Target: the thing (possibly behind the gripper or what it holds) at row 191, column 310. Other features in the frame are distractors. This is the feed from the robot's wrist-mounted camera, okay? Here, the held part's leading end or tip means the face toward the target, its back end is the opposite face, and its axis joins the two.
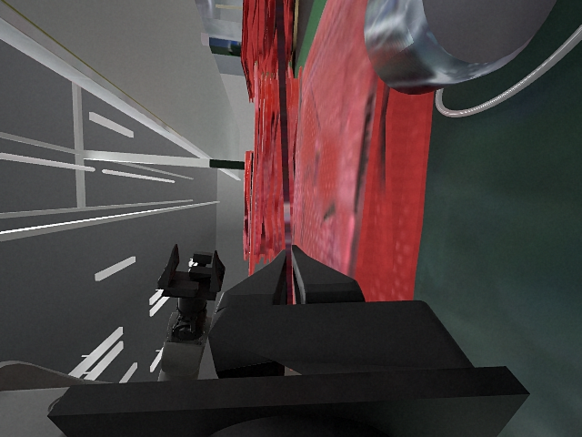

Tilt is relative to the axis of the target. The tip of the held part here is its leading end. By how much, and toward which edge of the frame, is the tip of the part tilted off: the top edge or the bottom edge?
5.2° toward the top edge
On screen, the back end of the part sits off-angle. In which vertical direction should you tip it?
Up
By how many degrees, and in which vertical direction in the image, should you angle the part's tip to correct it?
5.2° down
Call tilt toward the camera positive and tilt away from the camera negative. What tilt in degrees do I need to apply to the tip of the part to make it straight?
-6.6°
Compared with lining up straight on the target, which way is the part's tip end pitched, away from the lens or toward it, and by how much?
Toward the lens, 6.6°
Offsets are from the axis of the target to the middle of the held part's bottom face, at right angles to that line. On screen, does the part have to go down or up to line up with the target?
Down
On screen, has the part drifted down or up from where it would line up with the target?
Up
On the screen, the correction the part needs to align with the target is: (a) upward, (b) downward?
(b) downward
